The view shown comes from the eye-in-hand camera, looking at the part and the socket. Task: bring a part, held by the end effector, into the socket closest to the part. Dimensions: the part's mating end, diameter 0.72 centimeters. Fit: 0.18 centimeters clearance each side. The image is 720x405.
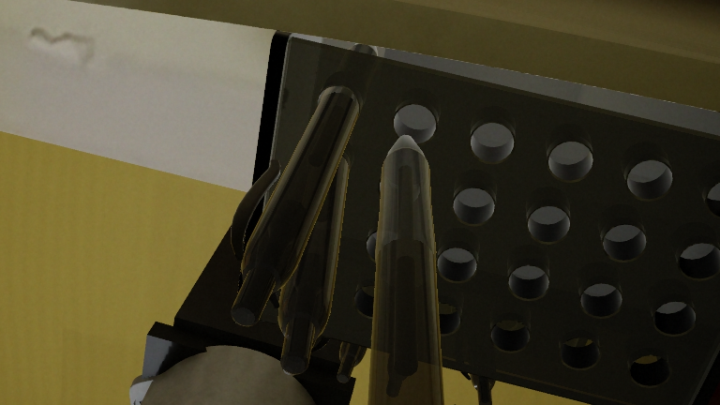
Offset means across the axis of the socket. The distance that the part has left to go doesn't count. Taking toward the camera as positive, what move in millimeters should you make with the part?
-3.6 mm
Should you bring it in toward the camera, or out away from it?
Out away from it
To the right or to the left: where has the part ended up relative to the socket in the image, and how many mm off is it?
To the left, 1.1 mm
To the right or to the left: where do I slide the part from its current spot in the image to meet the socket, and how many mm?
To the right, 1.1 mm
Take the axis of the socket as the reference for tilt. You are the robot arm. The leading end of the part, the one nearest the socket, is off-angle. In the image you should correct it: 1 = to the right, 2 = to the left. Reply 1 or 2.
1
